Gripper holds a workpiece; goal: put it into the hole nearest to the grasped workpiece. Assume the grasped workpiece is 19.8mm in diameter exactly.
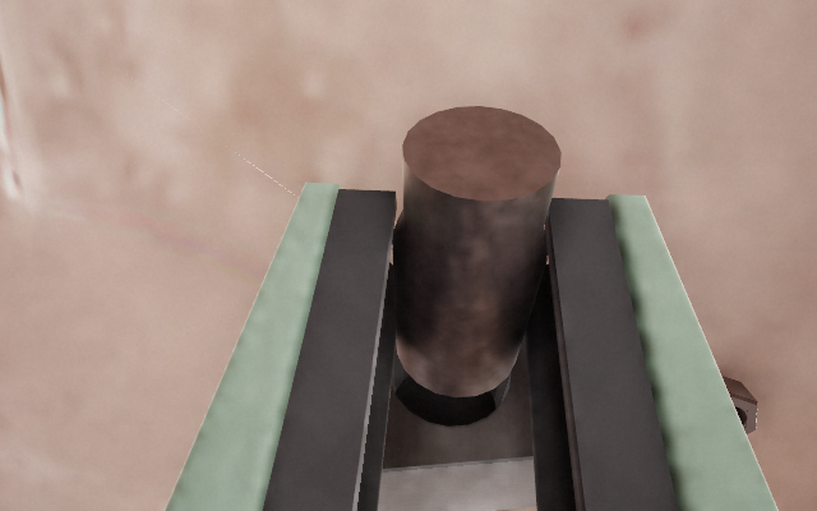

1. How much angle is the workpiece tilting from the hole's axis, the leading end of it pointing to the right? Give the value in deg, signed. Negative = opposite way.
0.1

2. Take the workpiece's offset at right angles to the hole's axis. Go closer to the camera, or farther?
Farther.

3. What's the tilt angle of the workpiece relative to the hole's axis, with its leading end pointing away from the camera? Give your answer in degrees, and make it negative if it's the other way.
-0.8

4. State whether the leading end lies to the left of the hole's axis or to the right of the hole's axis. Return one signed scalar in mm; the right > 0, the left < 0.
1

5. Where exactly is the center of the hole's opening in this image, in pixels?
(449, 366)

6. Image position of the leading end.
(456, 340)

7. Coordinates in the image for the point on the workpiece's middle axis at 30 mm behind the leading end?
(473, 204)

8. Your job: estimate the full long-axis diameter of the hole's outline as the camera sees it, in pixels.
123 px

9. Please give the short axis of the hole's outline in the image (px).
109 px

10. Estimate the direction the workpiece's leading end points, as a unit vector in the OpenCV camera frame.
[0.00, 0.67, 0.74]

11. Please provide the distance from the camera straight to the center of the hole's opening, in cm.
9.7 cm

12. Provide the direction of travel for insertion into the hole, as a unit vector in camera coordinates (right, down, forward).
[0.00, 0.66, 0.75]

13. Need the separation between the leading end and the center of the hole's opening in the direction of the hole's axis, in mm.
15 mm

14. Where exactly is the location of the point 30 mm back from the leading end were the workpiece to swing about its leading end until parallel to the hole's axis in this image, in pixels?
(474, 206)

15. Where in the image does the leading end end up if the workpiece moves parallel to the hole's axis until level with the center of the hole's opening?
(450, 382)

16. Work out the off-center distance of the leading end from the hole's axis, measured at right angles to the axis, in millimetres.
3 mm
